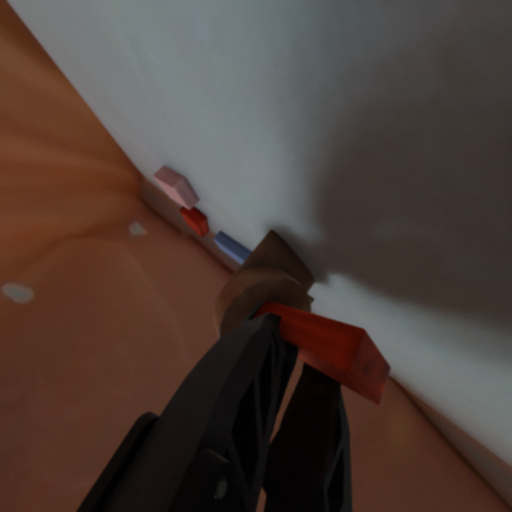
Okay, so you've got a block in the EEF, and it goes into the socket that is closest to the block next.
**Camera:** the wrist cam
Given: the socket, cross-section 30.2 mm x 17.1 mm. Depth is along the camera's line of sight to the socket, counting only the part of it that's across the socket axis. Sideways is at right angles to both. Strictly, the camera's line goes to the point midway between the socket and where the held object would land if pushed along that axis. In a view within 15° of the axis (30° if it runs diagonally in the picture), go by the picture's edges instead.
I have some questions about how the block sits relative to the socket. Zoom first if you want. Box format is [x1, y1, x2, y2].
[190, 250, 450, 510]
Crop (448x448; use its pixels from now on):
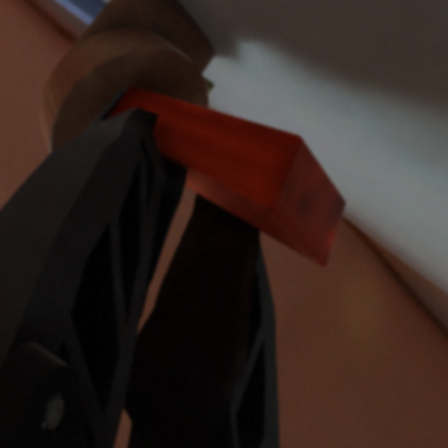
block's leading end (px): [140, 126]
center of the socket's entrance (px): [136, 127]
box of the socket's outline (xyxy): [92, 90, 175, 160]
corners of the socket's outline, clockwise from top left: [126, 90], [175, 127], [145, 160], [92, 127]
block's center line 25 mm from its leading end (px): [192, 150]
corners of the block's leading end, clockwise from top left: [128, 84], [173, 131], [151, 167], [102, 121]
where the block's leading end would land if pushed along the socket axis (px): [135, 120]
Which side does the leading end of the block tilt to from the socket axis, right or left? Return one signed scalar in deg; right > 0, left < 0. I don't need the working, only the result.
-20
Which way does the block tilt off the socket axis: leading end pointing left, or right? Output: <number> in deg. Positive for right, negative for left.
-20
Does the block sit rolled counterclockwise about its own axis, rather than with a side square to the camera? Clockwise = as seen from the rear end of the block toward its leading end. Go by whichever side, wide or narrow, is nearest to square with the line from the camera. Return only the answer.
no
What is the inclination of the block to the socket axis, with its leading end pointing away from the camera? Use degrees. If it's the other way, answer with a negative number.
10
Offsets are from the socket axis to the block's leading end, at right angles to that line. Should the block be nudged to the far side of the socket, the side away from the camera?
Yes
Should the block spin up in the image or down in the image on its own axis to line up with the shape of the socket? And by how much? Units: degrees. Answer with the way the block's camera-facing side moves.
8 degrees down
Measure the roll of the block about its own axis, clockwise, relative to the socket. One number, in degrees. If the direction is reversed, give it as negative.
8
